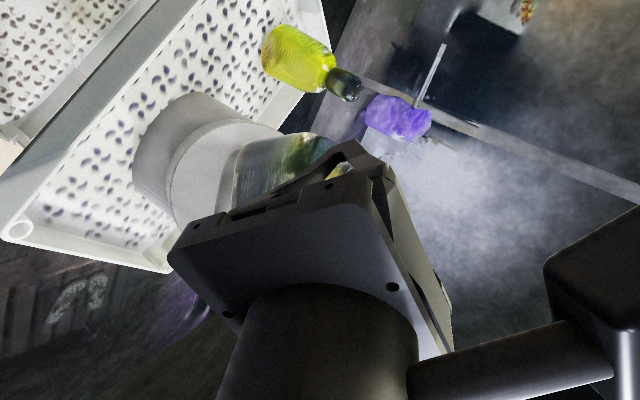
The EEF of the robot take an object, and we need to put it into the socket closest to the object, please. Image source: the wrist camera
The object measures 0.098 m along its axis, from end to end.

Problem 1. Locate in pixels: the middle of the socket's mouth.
[245, 194]

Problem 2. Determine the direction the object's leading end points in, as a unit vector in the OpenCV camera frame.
[-0.68, -0.02, 0.73]

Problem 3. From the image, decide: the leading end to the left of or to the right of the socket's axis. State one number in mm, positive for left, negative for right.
-2.6

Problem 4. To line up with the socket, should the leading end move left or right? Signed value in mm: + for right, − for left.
-2.6

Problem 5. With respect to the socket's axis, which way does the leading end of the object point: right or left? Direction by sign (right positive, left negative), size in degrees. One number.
-18

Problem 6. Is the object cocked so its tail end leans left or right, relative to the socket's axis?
right

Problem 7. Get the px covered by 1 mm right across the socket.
1.4

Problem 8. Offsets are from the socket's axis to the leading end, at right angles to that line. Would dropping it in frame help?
Yes

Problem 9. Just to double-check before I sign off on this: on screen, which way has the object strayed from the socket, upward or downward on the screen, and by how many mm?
Upward, 6.8 mm

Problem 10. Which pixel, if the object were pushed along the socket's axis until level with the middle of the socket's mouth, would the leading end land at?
[248, 184]

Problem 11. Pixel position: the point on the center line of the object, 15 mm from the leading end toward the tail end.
[267, 189]

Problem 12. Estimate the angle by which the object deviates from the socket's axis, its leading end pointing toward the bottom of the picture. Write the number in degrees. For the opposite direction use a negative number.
10

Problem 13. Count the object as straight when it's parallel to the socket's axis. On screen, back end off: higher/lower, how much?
Higher, 10°

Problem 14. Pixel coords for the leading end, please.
[255, 189]

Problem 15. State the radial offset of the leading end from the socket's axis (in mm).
7.3 mm
